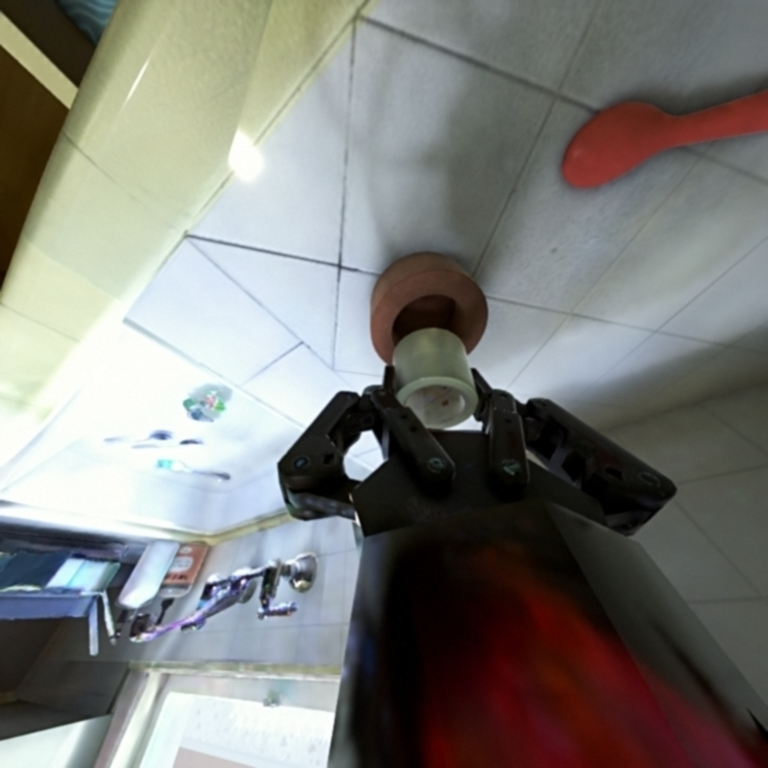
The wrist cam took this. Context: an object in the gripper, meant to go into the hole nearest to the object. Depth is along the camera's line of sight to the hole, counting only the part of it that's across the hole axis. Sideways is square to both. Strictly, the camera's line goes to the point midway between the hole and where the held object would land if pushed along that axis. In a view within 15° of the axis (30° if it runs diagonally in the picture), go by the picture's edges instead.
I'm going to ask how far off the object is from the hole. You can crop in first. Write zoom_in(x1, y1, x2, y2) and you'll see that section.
zoom_in(310, 240, 520, 450)
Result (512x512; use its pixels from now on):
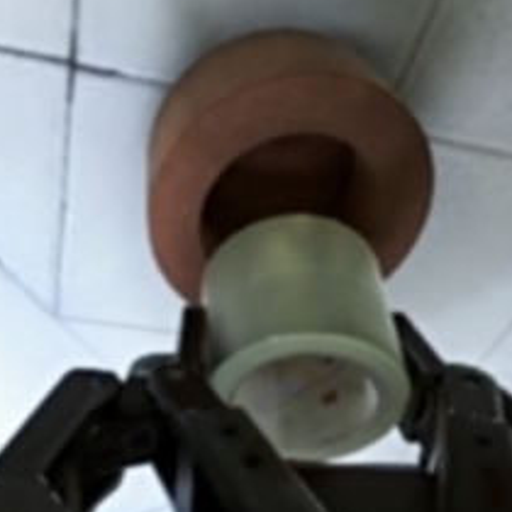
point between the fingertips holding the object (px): (287,333)
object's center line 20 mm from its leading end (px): (293,333)
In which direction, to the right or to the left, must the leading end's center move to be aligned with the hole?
right
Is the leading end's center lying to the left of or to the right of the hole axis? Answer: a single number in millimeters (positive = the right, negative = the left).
-6.8
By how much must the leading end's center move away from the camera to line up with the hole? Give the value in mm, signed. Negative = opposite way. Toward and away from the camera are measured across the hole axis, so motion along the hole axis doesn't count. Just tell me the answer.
-17.1
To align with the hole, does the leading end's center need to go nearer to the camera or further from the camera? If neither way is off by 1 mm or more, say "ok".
nearer
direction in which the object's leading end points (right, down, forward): [0.05, -0.73, 0.68]
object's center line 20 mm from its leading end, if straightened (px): (300,330)
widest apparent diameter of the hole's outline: 190 px
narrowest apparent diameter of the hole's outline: 153 px
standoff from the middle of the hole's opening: 10.1 mm
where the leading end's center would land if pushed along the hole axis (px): (282,271)
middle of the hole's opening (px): (289,223)
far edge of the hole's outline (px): (310,289)
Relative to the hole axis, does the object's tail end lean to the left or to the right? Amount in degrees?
7° left
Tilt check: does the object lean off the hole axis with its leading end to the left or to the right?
right
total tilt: 7°
